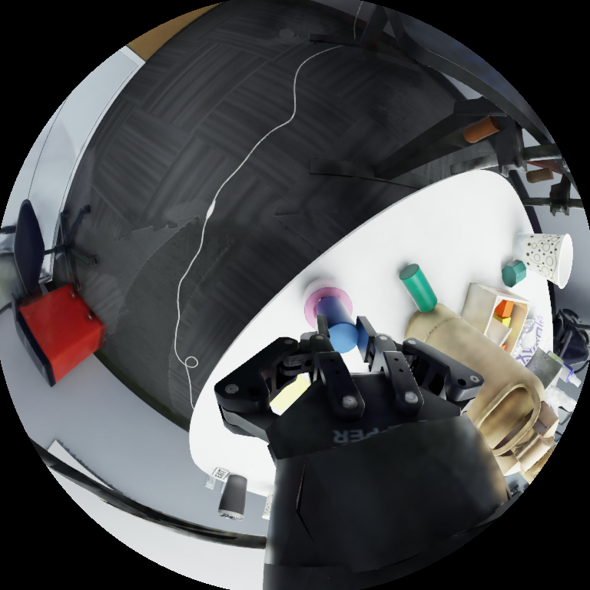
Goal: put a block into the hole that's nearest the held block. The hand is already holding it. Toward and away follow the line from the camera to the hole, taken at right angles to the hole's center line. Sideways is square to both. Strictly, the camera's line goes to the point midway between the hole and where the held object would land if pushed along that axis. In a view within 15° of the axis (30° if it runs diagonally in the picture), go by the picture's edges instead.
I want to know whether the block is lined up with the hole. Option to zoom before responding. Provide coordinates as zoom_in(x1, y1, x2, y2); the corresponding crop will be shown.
zoom_in(270, 240, 370, 340)
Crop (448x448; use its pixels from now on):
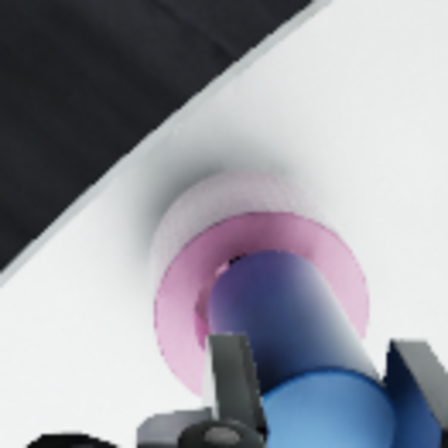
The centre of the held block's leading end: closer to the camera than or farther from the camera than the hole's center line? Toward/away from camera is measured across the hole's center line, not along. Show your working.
Leading end at (269, 306), hole at (263, 317)
Gap along the axis ≈ 3.1 mm
Pushed straight in, it lands at (267, 301)
Its miss has a component of 13.3 px closer to the camera
Scale that way ≈ 3.85 px/mm
Offset = 13.3 / 3.85 = 3.5 mm
So: Closer
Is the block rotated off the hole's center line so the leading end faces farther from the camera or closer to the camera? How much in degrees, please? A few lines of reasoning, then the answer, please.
Leading end at (269, 306)
50 mm back along its center line: (308, 411)
If it were straight, that would be at (305, 406)
The difference has a component of 5.9 px farther from the camera
At about 4.64 px/mm, that's 5.9 / 4.64 = 1.3 mm
Its rear end leans asin(1.3 / 50) = 1° that way, so its leading end points closer to the camera
So: Closer, 1°
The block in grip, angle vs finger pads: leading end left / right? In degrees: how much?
Left, 3°
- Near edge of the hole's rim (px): (241, 254)
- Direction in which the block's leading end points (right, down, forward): [0.01, -0.33, 0.94]
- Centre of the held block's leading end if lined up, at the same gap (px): (265, 322)
